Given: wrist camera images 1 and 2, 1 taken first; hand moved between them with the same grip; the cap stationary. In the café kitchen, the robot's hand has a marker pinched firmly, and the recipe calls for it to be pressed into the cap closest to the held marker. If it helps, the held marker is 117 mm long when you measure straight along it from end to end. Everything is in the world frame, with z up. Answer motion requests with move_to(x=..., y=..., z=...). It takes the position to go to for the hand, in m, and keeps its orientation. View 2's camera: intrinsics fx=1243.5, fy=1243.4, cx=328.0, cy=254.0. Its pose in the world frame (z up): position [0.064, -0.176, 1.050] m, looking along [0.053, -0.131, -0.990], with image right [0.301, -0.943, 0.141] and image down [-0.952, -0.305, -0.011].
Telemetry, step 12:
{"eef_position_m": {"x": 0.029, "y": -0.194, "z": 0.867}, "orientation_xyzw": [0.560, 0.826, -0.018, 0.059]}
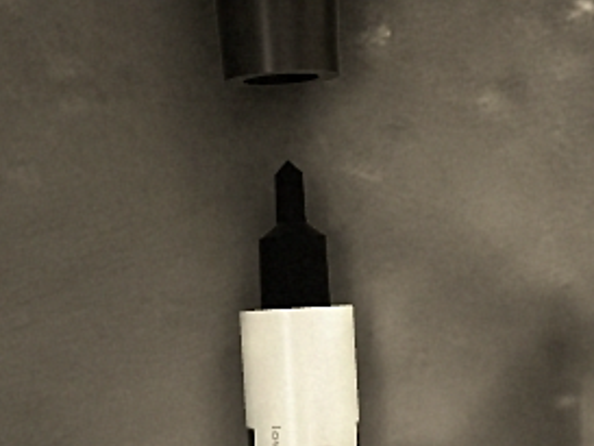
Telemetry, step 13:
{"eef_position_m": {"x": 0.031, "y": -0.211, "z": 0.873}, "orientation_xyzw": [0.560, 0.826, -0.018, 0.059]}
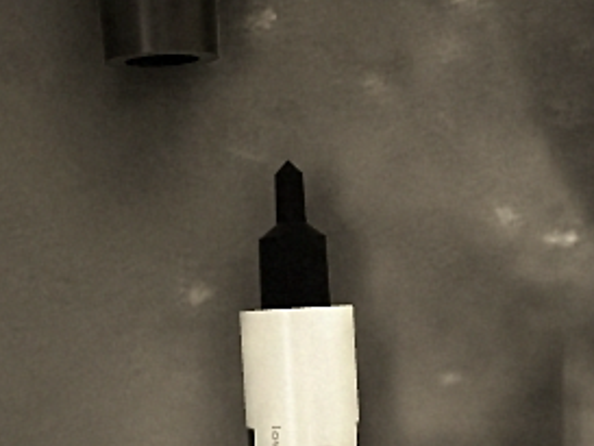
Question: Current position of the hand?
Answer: {"x": 0.031, "y": -0.211, "z": 0.873}

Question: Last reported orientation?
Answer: [0.560, 0.826, -0.018, 0.059]

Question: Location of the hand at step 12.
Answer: {"x": 0.029, "y": -0.194, "z": 0.867}

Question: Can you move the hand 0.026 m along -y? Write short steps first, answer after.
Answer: Now at {"x": 0.031, "y": -0.211, "z": 0.873}
Move by {"x": 0.000, "y": -0.026, "z": 0.000}
x: 0.031 + 0.000 = 0.031
y: -0.211 - 0.026 = -0.237
z: 0.873 + 0.000 = 0.873
=> move_to(x=0.031, y=-0.237, z=0.873)
